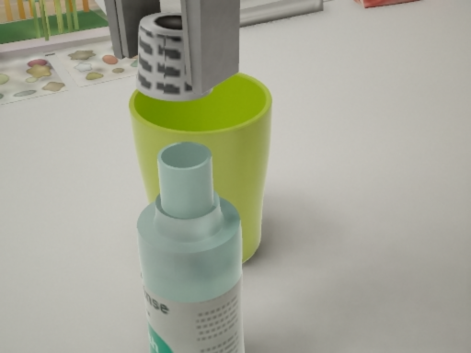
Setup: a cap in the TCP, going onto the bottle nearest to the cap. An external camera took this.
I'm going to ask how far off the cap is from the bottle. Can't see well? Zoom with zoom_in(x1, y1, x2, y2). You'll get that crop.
zoom_in(70, 0, 280, 210)
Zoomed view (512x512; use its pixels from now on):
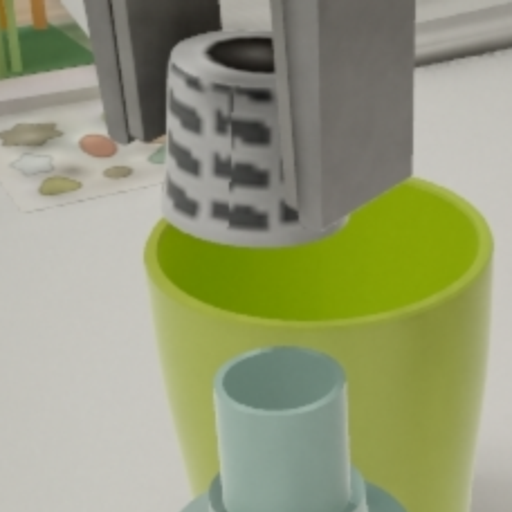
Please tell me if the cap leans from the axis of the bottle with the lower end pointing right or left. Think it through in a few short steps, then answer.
Lower end at (255, 209)
20 mm back along its center line: (259, 77)
If it were straight, that would be at (246, 79)
The difference has a component of 13.5 px right
At about 7.17 px/mm, that's 13.5 / 7.17 = 1.9 mm
Its top leans asin(1.9 / 20) = 5° that way, so its lower end points left
Answer: Left
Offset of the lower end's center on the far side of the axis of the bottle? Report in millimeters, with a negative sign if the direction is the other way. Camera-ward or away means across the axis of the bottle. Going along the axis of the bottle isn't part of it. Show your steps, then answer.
Lower end at (255, 209), bottle at (279, 379)
Gap along the axis ≈ 25.7 mm
Pushed straight on, it lands at (265, 360)
Its miss has a component of 20.3 px away from the camera
Scale that way ≈ 3.4 px/mm
Offset = 20.3 / 3.4 = 6.0 mm
Answer: 6.0
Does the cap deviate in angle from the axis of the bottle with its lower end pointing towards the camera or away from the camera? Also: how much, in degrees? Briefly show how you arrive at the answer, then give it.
If it were straight, the cap would be seen about 64° from end-on
It's seen about 67° from end-on
Its top leans 67 - 64 = 3° away from the camera, so its lower end points towards the camera
Answer: Towards, 3°
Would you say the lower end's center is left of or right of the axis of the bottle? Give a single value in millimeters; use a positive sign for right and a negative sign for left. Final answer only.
-1.9
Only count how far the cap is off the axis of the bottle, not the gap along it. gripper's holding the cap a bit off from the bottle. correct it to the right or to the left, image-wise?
to the right
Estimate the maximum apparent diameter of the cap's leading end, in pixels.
188 px
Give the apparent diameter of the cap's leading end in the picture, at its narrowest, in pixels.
74 px
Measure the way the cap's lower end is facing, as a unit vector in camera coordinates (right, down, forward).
[-0.07, 0.87, 0.50]
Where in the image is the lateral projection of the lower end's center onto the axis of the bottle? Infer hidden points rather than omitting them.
(269, 226)
